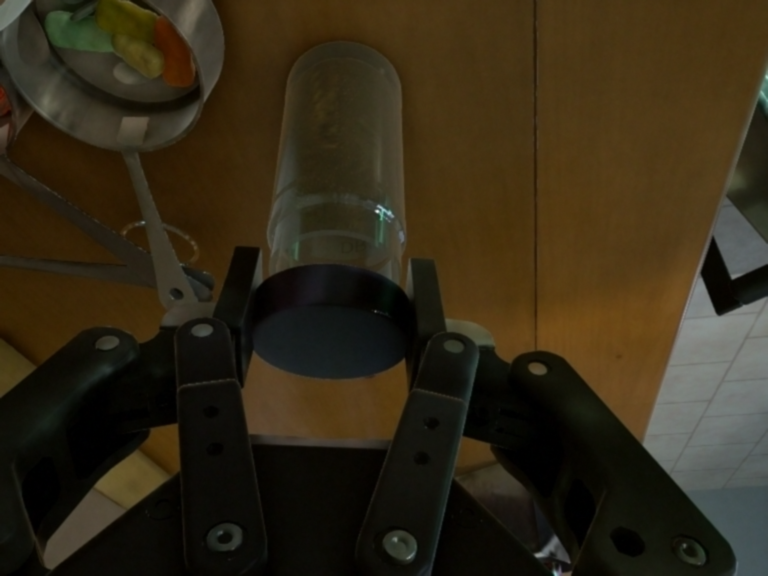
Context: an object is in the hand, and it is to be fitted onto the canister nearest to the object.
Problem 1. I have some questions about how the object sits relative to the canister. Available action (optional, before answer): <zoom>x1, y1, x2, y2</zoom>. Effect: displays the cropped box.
<zoom>230, 180, 460, 410</zoom>
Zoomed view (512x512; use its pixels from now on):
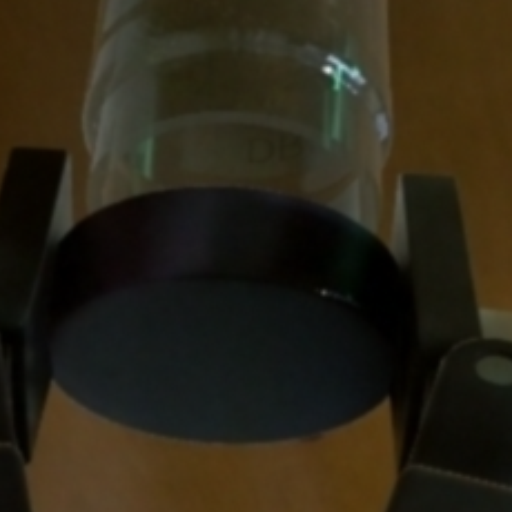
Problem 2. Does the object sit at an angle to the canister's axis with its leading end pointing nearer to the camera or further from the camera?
nearer
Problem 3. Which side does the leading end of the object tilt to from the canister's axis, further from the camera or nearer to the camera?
nearer
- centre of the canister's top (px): (234, 209)
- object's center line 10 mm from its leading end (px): (223, 355)
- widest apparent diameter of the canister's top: 293 px
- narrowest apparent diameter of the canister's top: 177 px
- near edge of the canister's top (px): (239, 110)
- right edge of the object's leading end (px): (401, 294)
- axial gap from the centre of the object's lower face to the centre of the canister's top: 12 mm
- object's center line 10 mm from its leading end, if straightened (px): (224, 352)
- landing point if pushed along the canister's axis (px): (231, 211)
